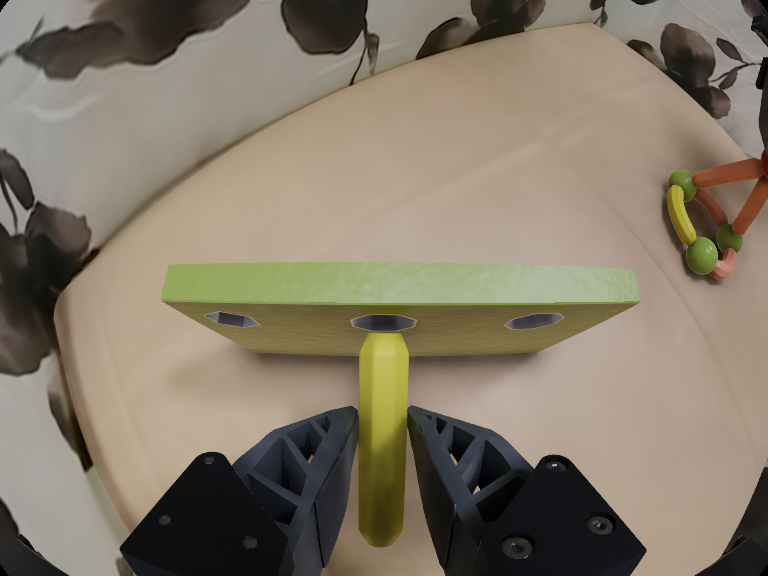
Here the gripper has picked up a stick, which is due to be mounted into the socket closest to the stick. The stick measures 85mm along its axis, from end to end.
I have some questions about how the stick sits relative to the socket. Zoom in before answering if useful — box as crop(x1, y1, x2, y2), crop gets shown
crop(220, 280, 450, 510)
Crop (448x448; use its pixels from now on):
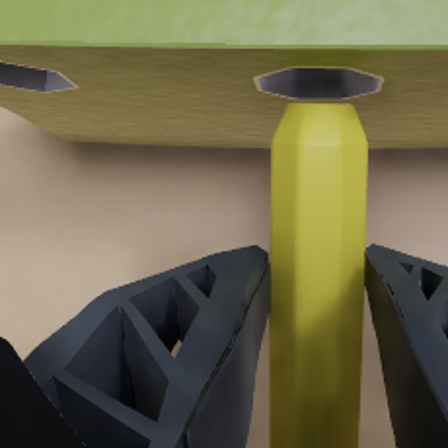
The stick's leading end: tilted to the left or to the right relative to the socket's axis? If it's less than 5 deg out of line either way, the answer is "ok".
ok
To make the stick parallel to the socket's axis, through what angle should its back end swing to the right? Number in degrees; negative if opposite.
0.9
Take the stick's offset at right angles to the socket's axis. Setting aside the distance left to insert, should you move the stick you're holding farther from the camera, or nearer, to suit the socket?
Nearer
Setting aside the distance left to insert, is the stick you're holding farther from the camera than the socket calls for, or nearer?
Farther
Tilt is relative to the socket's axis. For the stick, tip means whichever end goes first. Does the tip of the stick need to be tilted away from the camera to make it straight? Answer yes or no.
yes
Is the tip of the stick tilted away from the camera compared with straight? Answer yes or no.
no
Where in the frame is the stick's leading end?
[320, 103]
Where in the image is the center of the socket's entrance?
[318, 84]
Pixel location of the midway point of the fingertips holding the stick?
[317, 267]
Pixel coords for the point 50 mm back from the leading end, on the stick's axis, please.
[315, 360]
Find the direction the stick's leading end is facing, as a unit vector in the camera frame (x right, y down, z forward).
[0.02, -0.99, 0.16]
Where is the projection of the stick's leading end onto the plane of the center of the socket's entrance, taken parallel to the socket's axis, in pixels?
[320, 87]
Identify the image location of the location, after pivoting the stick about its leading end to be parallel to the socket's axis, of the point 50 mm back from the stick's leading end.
[319, 376]
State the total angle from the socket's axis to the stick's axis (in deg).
12.2 deg
